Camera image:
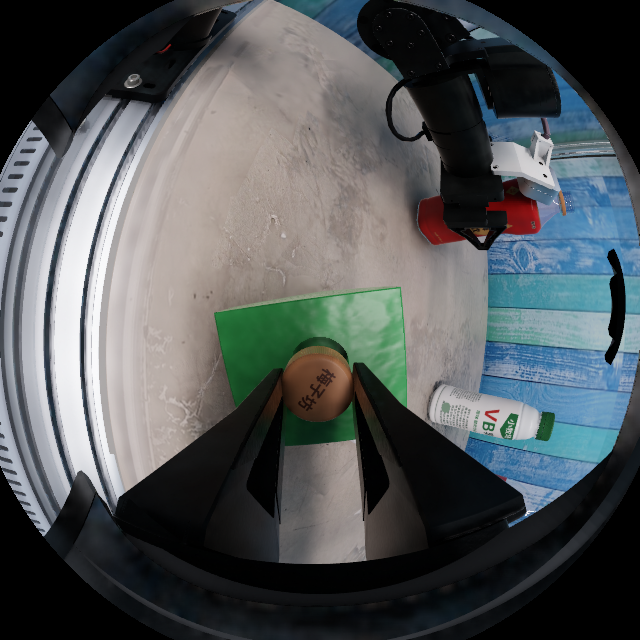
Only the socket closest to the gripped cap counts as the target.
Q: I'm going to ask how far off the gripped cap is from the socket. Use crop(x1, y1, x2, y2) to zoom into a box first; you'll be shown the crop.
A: crop(250, 270, 390, 410)
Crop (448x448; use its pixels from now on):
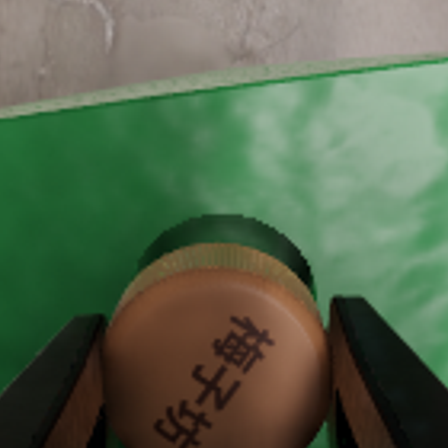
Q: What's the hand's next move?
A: Tilt the gripped cap's tail end 4 deg to the far side, pivoting on its leading end. Move the gripped cap 2 mm to the far side. Then slide it straight in.
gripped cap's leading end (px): (217, 347)
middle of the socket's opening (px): (222, 306)
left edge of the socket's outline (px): (127, 300)
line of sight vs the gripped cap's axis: 19 deg
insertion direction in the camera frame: [0.01, -0.15, 0.99]
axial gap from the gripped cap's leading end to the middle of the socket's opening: 24 mm
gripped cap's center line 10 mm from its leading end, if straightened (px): (215, 376)
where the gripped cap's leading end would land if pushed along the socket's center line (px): (220, 293)
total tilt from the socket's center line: 4 deg
